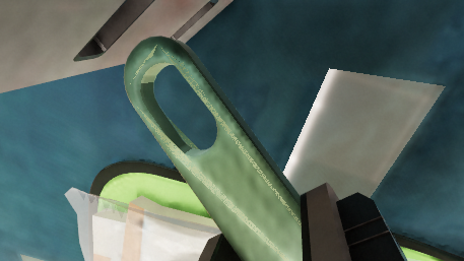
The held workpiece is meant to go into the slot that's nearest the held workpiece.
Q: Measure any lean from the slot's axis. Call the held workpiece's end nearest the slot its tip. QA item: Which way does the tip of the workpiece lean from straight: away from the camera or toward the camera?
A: The tip leans 10° away from the camera.

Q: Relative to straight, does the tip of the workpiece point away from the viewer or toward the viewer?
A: away

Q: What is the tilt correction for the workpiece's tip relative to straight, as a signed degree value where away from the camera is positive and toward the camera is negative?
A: -10°

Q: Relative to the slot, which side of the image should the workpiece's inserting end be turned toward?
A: Left

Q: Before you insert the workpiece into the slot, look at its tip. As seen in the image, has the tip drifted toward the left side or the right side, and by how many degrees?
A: The right side, 3 degrees

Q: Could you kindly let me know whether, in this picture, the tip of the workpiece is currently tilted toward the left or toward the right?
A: The tip is tilted toward the right.

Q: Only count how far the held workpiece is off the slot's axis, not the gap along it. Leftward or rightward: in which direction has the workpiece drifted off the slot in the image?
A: Rightward
